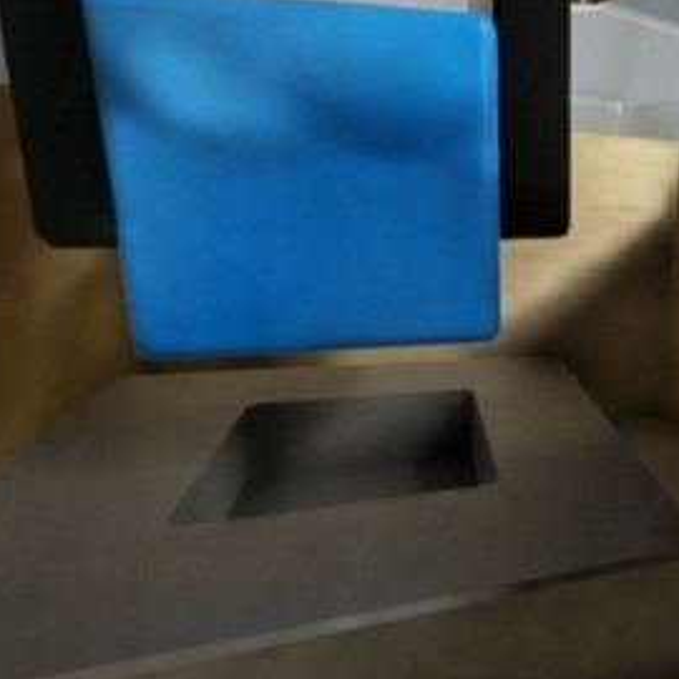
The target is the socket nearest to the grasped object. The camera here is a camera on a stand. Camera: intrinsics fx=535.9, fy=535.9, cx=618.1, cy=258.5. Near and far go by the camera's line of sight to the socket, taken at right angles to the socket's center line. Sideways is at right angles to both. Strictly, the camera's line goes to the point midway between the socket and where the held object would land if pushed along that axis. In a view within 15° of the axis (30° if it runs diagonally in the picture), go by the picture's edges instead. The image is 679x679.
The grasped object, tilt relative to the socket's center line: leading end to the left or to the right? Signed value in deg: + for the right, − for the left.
3.7
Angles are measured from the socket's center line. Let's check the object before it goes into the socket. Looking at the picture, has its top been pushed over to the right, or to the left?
Left
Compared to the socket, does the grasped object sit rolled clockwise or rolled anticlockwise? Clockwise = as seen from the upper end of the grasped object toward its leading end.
clockwise
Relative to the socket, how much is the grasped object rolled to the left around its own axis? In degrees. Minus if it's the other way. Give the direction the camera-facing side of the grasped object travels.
7.3
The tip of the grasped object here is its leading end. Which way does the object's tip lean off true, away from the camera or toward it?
Away
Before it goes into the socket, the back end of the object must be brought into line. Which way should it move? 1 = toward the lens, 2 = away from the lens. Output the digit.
2
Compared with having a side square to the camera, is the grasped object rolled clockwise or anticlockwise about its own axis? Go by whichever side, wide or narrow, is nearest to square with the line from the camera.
clockwise
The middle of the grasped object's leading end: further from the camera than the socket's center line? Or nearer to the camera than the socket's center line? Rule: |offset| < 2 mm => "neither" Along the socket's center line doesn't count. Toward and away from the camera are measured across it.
nearer
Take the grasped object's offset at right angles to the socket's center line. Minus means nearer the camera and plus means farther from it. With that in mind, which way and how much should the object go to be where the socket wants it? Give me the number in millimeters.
+5.3 mm
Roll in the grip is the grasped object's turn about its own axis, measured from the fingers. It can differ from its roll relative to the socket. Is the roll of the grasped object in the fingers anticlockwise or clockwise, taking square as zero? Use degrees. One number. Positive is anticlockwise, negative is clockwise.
-6.6
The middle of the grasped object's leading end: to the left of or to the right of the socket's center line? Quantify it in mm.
right, 0.2 mm
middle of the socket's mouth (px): (360, 439)
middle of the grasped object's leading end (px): (363, 310)
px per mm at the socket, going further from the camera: 3.6
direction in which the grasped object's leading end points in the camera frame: [-0.03, 0.98, 0.19]
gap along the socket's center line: 17.6 mm
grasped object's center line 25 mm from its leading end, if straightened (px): (365, 79)
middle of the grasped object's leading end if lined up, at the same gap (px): (361, 300)
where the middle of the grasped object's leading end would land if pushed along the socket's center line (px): (362, 459)
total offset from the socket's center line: 5.3 mm
